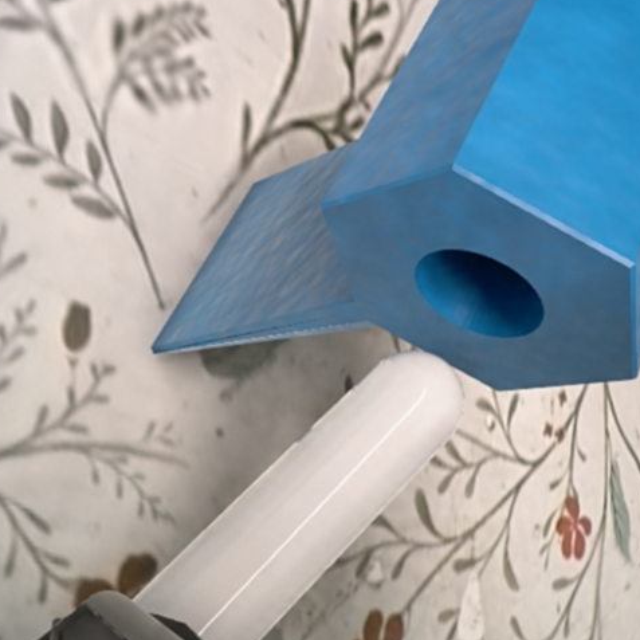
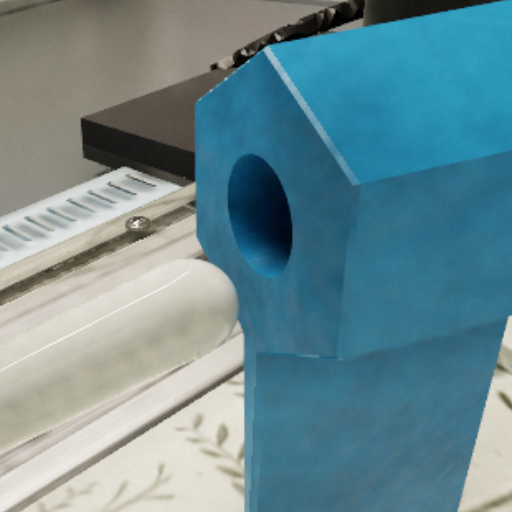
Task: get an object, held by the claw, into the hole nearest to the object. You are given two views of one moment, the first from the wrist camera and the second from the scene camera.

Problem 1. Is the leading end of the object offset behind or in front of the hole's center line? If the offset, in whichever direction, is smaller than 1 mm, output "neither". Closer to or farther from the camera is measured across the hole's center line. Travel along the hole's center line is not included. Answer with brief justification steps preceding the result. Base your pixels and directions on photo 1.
Photo 1: leading end at (448, 366), hole at (478, 295)
Photo 2: leading end at (233, 284), hole at (257, 216)
Let g be the gap along the axis, d the offset away from photo 1's camera, and s the offset to the right in photo 1
s ≈ 0.3 mm
In photo 1 it looks 9.9 mm out along the axis: 0.84 g + 0.54 d = 9.9
In photo 2 it looks 8.2 mm across the axis (down is positive): 0.98 d - 0.19 s = 8.2
Solving: g = 6.4 mm, d = 8.4 mm
Final answer: Behind
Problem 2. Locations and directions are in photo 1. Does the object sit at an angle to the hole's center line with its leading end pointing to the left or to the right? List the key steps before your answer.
Leading end at (448, 366)
30 mm back along its center line: (282, 532)
If it were straight, that would be at (354, 572)
The difference has a component of 83.4 px to the left
At about 8.37 px/mm, that's 83.4 / 8.37 = 10.0 mm
Its rear end leans asin(10.0 / 30) = 19° that way, so its leading end points to the right
Final answer: Right
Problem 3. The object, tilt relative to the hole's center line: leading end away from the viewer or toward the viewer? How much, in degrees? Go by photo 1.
12 deg toward
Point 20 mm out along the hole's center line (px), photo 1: (417, 427)
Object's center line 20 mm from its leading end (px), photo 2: (98, 350)
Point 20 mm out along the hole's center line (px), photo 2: (119, 247)
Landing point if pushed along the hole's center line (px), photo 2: (277, 274)
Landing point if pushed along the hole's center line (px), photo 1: (465, 328)
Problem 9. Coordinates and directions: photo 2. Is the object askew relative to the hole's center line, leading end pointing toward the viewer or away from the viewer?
Toward
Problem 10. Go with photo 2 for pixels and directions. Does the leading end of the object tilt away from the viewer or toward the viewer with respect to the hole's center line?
Toward
